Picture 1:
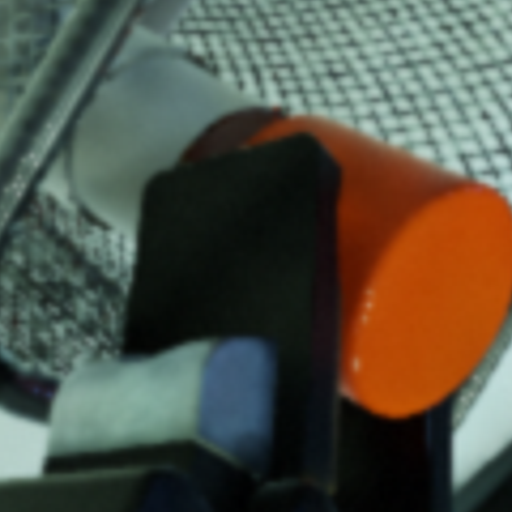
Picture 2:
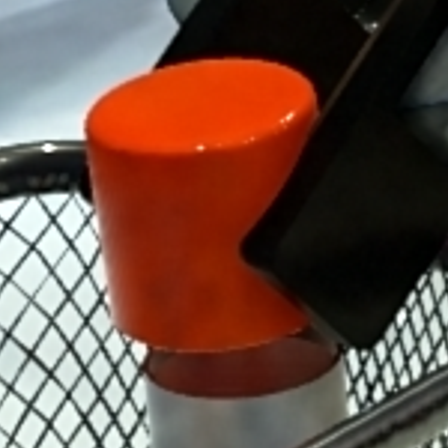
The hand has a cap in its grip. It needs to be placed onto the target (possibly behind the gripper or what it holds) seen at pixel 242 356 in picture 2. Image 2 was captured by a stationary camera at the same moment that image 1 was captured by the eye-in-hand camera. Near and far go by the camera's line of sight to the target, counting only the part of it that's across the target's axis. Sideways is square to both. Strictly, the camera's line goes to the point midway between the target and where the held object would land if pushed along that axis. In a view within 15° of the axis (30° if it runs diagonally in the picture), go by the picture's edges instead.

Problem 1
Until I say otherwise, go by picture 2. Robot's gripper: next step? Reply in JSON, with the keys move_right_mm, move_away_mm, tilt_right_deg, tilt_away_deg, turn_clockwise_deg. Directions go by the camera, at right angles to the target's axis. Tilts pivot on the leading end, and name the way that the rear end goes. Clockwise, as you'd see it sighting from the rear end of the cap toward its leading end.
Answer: {"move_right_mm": 1.4, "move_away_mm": -0.8, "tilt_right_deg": 3, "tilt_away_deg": 3, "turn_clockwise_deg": 0}
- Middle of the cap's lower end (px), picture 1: (283, 223)
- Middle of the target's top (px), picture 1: (237, 198)
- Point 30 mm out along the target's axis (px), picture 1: (412, 308)
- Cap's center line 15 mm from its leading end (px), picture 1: (375, 270)
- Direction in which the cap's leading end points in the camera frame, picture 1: [-0.61, -0.26, 0.75]
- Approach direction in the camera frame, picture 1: [-0.58, -0.32, 0.75]
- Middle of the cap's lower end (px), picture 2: (225, 300)
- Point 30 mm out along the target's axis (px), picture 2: (222, 117)
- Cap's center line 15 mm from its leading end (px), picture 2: (209, 184)
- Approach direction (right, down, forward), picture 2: [0.12, 0.90, 0.43]
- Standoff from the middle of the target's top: 7.0 mm
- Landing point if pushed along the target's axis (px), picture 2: (230, 355)
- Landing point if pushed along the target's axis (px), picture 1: (247, 200)
